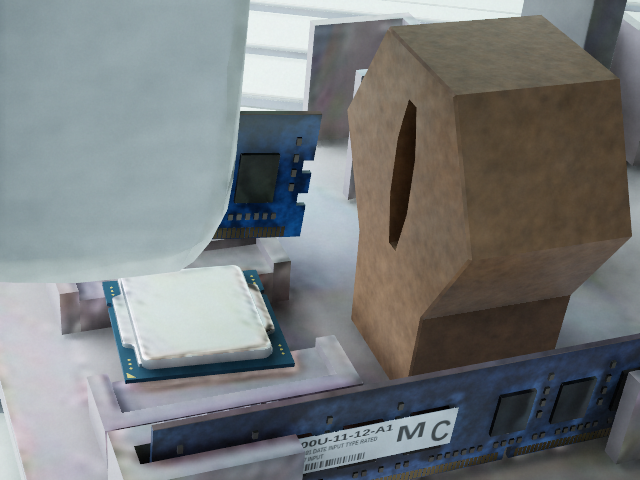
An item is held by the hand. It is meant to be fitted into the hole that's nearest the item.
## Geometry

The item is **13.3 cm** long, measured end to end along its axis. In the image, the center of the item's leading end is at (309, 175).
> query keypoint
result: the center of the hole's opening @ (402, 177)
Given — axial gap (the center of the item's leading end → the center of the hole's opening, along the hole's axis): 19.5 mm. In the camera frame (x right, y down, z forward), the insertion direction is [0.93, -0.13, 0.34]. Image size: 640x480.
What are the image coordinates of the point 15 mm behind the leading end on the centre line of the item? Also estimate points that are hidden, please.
(242, 176)

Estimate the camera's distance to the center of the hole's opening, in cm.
26.5 cm

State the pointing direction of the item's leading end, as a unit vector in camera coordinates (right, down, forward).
[0.94, -0.03, 0.34]

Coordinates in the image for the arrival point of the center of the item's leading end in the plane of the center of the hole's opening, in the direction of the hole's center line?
(393, 165)

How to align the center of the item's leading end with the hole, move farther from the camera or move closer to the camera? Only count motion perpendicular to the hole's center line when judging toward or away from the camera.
closer

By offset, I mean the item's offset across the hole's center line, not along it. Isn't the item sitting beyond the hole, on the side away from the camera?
Yes

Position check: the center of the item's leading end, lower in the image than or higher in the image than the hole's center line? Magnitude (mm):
higher, 2.8 mm

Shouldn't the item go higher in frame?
No

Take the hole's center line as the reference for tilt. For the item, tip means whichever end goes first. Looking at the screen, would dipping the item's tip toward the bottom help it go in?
No
